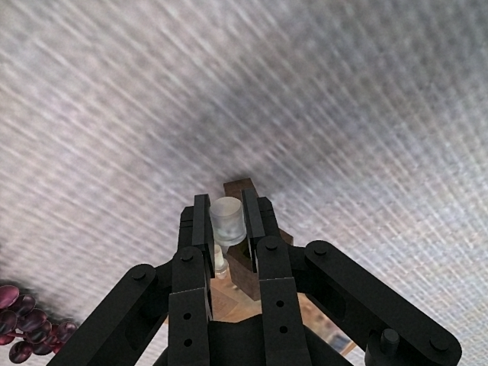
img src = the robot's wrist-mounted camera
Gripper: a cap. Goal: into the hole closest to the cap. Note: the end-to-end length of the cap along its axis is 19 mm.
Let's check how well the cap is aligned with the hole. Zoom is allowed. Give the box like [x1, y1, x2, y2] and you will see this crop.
[150, 160, 290, 300]
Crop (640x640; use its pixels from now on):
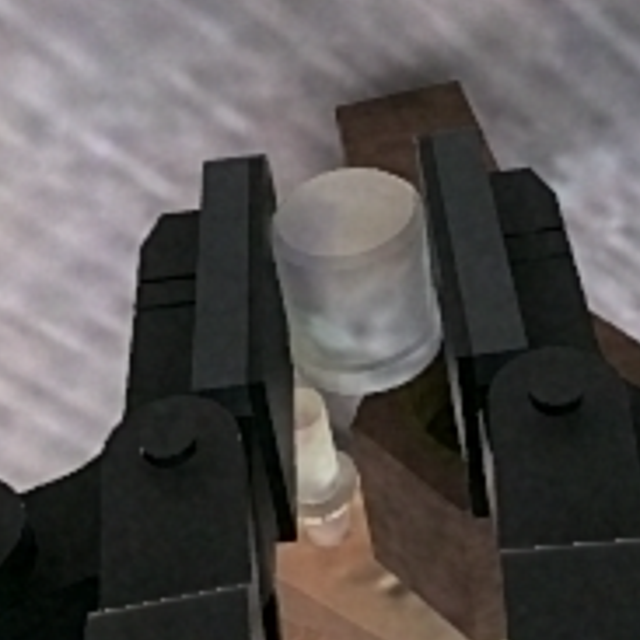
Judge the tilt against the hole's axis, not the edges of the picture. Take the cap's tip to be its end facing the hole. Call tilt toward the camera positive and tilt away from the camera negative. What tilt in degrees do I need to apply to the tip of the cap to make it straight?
-4°
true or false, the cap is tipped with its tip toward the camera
true
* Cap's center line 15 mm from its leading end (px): (350, 235)
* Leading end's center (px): (366, 340)
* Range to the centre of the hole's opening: 19.2 cm
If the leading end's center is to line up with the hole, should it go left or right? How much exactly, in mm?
Right, 14.8 mm
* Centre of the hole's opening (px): (504, 386)
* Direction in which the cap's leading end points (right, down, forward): [0.09, 0.82, 0.56]
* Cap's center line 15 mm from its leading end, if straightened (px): (349, 242)
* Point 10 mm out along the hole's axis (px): (498, 326)
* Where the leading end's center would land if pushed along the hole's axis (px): (378, 408)
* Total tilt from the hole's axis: 4°
